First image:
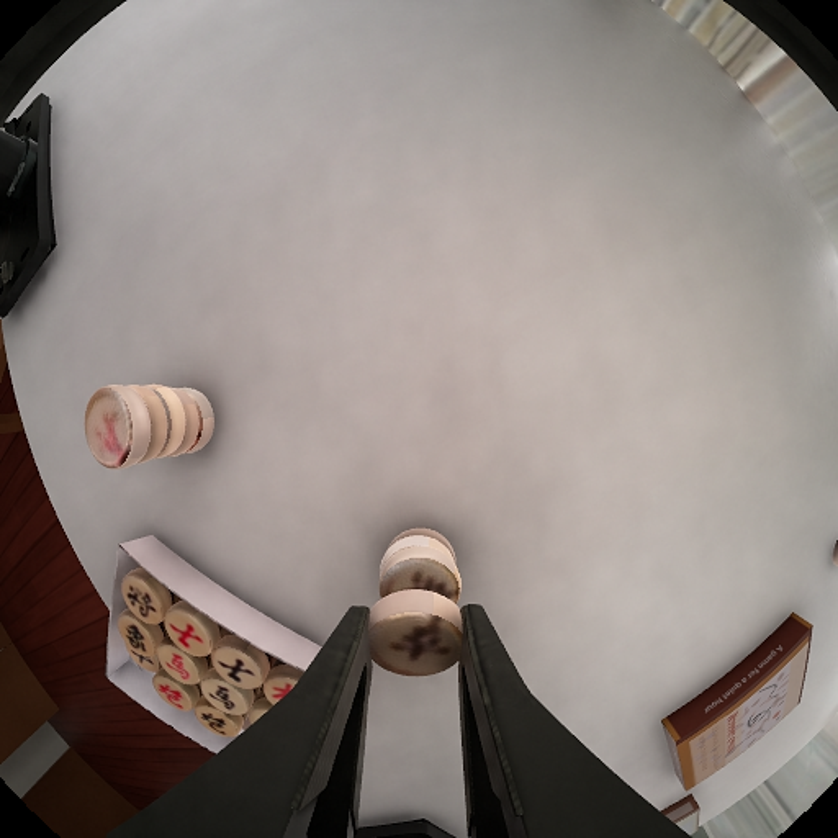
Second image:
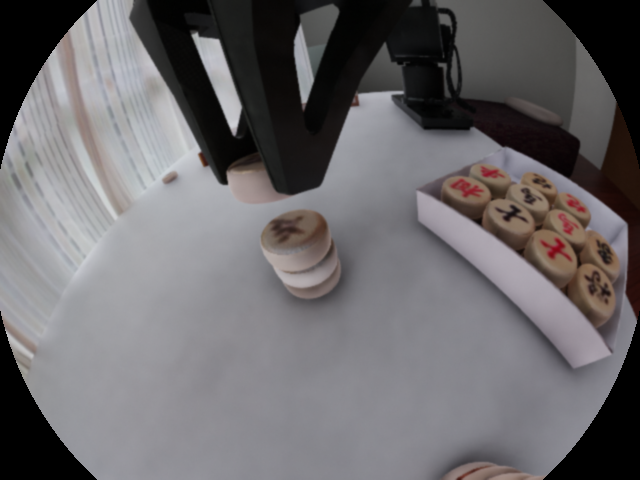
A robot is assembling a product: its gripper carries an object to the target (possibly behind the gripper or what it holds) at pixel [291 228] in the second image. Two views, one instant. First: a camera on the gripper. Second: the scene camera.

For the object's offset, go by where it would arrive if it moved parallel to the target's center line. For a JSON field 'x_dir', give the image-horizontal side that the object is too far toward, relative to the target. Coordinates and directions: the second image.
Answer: left

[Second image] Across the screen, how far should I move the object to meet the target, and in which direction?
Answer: 1 mm to the right

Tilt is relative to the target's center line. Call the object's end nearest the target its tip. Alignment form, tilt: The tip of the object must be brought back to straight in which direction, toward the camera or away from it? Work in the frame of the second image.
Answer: The tip must be brought back 5.5° away from the camera.

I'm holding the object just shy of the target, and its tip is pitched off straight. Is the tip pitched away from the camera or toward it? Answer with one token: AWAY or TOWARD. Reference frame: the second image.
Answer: TOWARD

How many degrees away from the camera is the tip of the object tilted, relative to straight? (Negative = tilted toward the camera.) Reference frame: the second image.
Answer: -5.5°

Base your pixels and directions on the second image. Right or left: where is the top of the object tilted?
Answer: right

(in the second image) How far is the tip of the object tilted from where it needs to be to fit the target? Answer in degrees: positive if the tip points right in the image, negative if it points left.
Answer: -6.5°

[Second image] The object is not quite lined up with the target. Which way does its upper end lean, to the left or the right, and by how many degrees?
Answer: To the right, 6.5°

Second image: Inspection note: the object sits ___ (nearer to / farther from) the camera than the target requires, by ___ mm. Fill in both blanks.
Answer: Nearer to, 1 mm

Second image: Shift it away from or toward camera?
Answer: Away

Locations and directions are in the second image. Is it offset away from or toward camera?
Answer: Toward
